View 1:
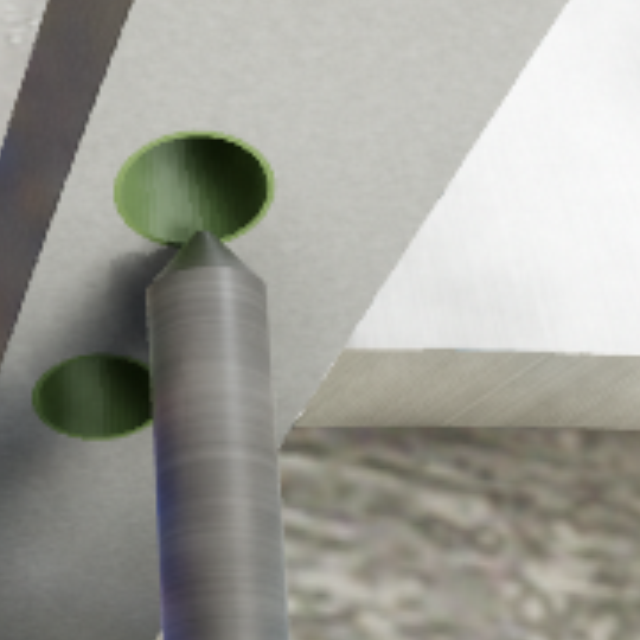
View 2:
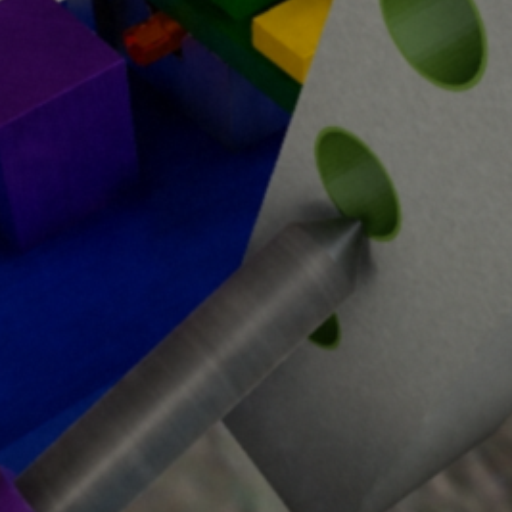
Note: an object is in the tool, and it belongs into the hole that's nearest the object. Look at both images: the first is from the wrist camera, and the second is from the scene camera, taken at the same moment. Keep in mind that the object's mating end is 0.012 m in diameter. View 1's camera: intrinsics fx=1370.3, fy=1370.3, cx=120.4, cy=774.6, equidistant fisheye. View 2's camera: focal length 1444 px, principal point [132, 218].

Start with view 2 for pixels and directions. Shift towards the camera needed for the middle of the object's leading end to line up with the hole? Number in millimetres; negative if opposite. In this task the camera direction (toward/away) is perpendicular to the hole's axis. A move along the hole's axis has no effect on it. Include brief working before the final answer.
View 2: leading end at [358, 221], hole at [356, 184]
View 1: leading end at [202, 234], hole at [194, 191]
Let g be the gap along the axis, d the offset away from view 2's camera, and s the offset downward in view 2
s ≈ 4.0 mm
In view 2 it looks 2.3 mm out along the axis: 0.88 g + 0.47 d - 0.01 s = 2.3
In view 1 it looks 0.4 mm across the axis (right is positive): -0.65 d + 0.76 s = 0.4
Solving: g = 0.5 mm, d = 4.1 mm
=> 4.1
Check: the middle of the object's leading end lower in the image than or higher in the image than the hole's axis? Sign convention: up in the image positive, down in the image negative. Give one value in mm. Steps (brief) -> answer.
Leading end at [358, 221], hole at [356, 184]
Gap along the axis ≈ 0.4 mm
Pushed straight in, it lands at [360, 220]
Its miss has a component of 32.5 px down in the image
Scale that way ≈ 8.12 px/mm
Offset = 32.5 / 8.12 = 4.0 mm
=> -4.0
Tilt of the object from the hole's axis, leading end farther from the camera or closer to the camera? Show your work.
If it were straight, the object would be seen about 63° from end-on
It's seen about 80° from end-on
Its rear end leans 80 - 63 = 17° farther from the camera, so its leading end points closer to the camera
=> closer
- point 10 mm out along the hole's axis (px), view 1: [202, 260]
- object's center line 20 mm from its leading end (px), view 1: [214, 418]
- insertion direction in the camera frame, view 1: [-0.04, -0.91, 0.41]
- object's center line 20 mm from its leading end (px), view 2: [242, 331]
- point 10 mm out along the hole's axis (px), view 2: [293, 223]
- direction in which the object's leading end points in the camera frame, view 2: [0.73, -0.68, 0.06]
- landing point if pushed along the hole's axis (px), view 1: [202, 232]
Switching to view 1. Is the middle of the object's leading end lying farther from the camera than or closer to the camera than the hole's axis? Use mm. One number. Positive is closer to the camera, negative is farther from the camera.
-5.7
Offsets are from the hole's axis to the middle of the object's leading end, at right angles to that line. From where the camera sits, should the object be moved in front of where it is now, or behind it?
in front
